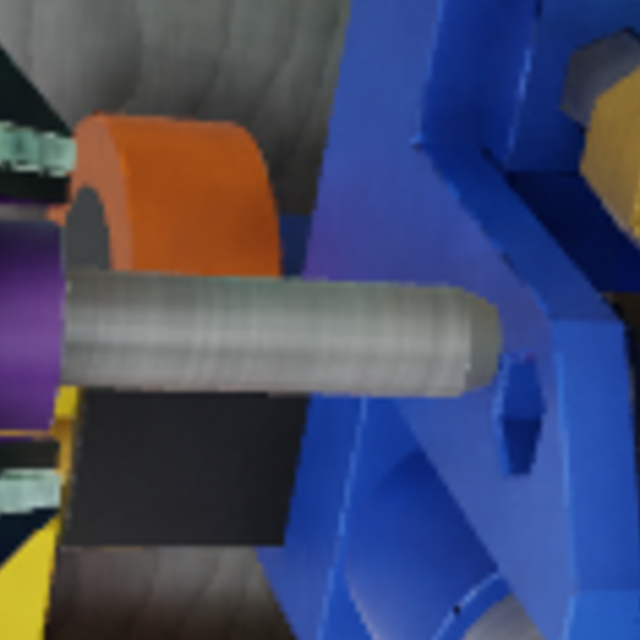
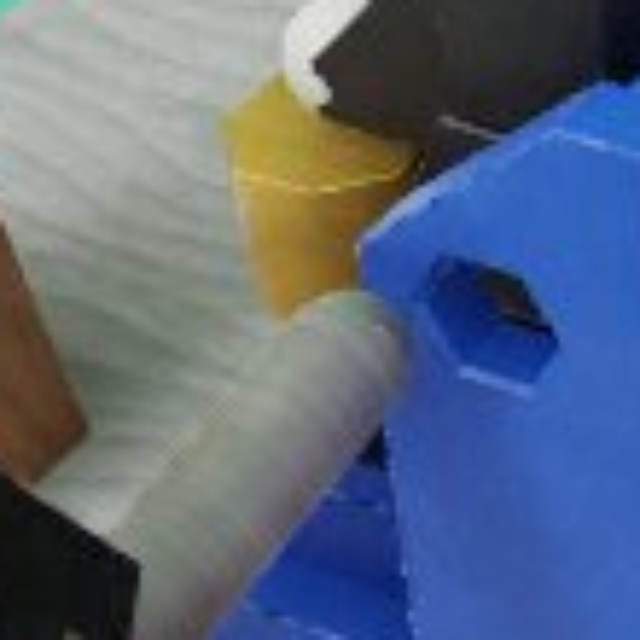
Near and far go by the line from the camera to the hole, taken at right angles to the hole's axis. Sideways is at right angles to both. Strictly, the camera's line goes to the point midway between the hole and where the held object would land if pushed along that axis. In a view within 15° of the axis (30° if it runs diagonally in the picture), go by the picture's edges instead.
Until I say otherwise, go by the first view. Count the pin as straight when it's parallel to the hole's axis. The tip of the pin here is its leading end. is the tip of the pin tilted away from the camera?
no

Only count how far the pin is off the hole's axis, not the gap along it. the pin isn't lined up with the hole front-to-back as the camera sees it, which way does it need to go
back, away from the camera

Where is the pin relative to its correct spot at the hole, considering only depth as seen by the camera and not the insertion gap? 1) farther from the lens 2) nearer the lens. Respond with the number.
2

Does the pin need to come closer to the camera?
No.

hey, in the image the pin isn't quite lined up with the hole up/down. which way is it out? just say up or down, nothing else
up
